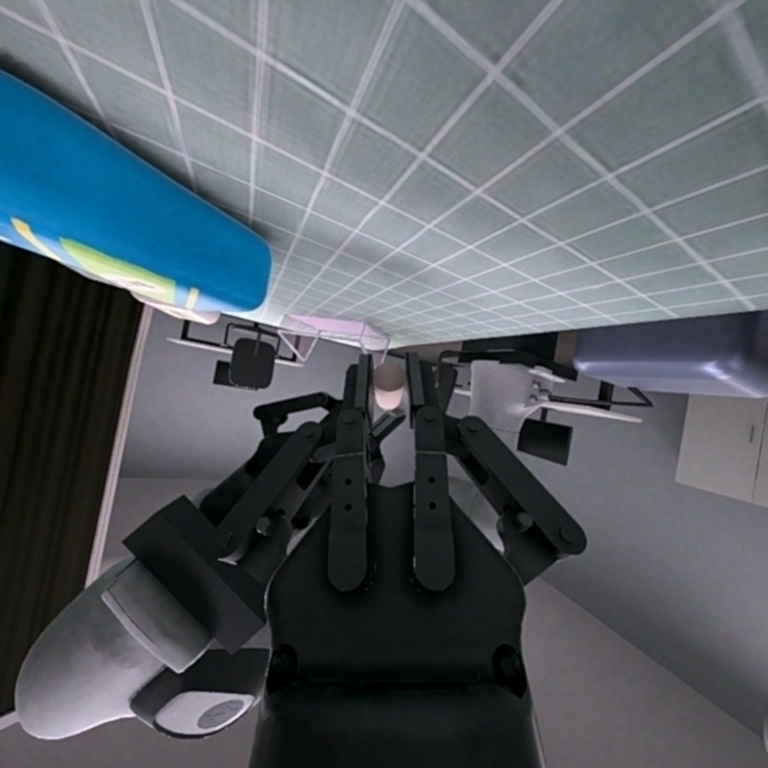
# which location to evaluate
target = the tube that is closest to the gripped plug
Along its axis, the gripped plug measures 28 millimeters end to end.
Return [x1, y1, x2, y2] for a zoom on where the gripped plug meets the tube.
[360, 360, 460, 460]
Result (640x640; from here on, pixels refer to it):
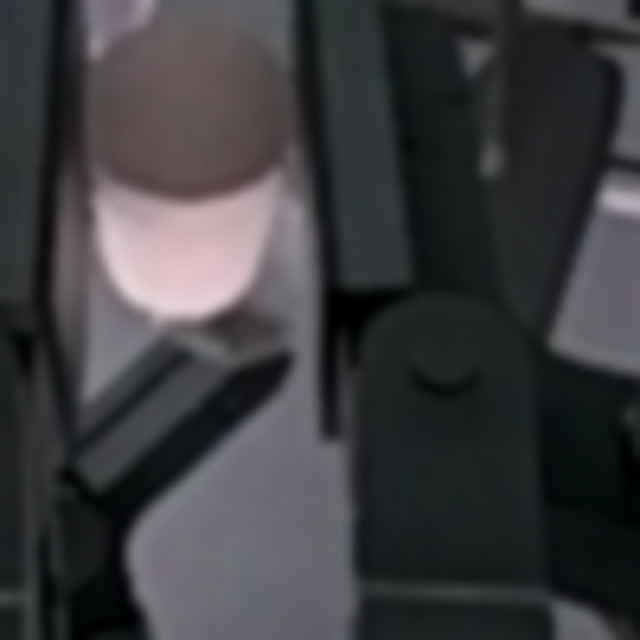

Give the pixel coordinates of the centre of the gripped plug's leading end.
(182, 249)

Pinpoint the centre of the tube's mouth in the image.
(236, 269)

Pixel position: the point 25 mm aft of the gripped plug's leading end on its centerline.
(187, 118)

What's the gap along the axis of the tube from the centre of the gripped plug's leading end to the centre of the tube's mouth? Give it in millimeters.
Unclear when looking along the axis: about 0 to 21 mm. A side view would help.

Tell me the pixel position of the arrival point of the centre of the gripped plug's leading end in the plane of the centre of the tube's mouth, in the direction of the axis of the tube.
(176, 246)

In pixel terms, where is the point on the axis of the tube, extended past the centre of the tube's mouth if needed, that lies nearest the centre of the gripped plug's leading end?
(243, 272)

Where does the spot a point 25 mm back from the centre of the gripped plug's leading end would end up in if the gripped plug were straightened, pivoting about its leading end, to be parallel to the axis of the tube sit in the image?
(211, 265)

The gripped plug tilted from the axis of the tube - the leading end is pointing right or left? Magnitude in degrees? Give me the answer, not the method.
Right, 4°

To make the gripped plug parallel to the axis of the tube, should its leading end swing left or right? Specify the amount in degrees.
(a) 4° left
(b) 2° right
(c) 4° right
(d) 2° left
a

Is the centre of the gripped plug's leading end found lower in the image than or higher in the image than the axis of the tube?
Higher

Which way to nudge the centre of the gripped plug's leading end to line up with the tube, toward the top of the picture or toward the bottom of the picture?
Down

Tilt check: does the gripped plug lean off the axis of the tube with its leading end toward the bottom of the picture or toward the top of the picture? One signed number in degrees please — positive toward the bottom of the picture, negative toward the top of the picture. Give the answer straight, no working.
31

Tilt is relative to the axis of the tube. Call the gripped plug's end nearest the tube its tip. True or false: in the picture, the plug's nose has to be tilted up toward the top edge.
True

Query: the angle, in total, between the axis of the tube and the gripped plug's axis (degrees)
31°
